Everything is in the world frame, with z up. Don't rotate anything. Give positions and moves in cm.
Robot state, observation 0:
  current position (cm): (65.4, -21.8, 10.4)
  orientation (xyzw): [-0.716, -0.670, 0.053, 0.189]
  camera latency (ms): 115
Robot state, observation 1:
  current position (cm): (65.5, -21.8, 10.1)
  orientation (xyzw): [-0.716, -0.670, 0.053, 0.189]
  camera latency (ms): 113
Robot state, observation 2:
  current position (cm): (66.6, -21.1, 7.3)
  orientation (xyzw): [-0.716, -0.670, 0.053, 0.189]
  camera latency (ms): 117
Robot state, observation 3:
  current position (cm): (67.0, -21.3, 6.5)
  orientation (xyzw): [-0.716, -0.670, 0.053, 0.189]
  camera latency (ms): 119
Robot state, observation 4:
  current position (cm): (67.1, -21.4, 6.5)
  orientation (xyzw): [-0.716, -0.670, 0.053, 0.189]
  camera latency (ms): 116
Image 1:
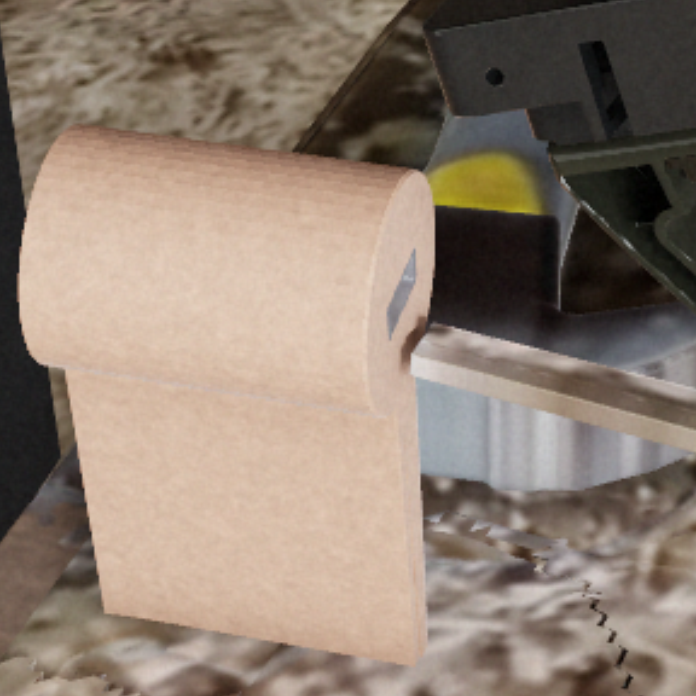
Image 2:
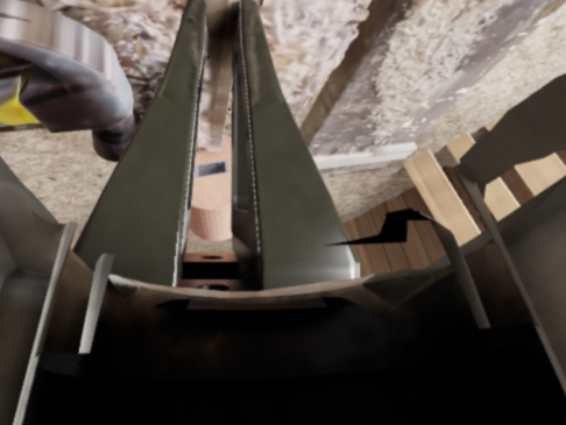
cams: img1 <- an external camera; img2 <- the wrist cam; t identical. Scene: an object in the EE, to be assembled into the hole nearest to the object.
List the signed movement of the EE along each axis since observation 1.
(1.6, 0.4, -3.6)
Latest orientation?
[-0.716, -0.670, 0.053, 0.189]
